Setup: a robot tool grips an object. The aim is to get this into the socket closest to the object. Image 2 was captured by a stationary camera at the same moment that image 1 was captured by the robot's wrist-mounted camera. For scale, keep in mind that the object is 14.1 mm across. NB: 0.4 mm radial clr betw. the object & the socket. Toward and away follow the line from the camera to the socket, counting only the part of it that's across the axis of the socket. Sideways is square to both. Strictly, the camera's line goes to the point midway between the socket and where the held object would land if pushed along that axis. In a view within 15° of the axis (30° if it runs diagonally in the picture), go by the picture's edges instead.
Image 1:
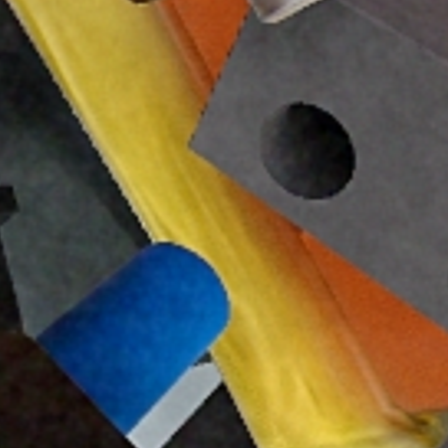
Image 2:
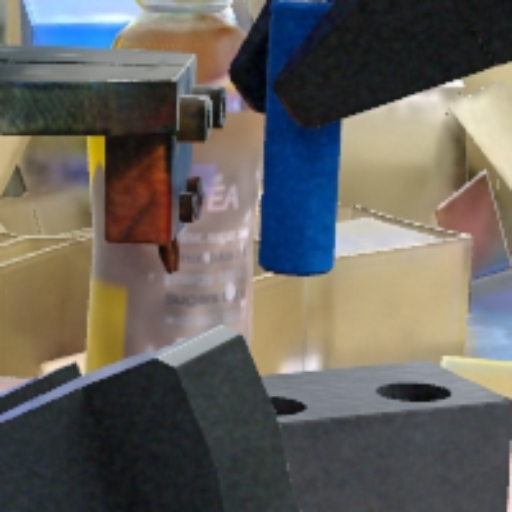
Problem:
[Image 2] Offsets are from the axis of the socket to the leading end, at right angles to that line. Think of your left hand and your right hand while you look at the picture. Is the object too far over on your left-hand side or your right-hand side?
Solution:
It's too far over on the right-hand side.
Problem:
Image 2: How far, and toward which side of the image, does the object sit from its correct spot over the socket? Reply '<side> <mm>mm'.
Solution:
right 4.6mm
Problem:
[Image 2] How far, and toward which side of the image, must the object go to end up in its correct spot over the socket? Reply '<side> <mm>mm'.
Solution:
left 4.6mm
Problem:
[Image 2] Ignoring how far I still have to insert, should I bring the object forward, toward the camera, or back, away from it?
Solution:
I should bring it back.
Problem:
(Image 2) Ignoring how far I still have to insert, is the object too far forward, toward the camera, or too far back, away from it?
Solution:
It's too far forward.
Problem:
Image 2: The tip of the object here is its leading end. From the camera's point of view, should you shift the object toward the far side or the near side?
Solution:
The far side
